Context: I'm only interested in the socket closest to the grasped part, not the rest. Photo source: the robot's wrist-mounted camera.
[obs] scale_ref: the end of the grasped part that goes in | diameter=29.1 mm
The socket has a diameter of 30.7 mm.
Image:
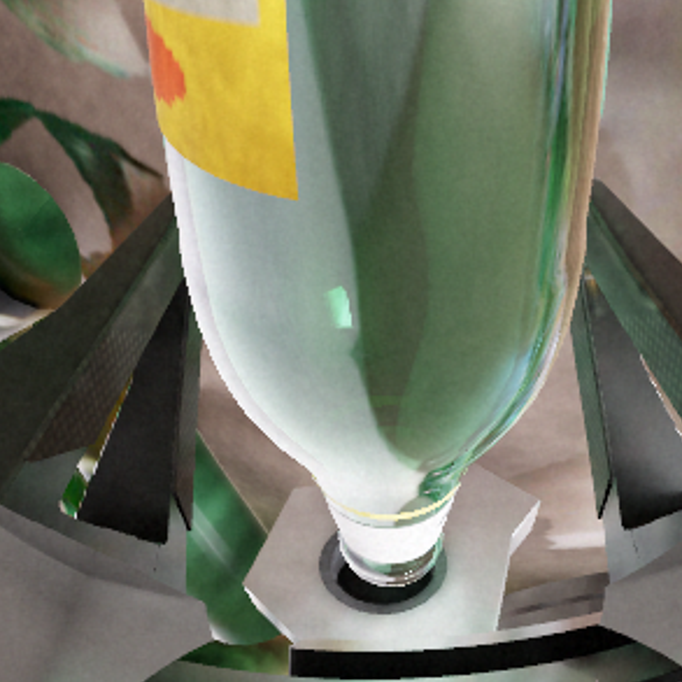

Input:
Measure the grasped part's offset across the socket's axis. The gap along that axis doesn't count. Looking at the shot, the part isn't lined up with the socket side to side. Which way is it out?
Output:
Right
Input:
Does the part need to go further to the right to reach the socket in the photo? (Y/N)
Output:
N
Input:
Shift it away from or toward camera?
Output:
Toward
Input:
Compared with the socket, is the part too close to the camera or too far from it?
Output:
Too far
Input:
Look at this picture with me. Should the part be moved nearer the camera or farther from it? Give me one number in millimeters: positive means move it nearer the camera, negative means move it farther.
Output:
+3.6 mm
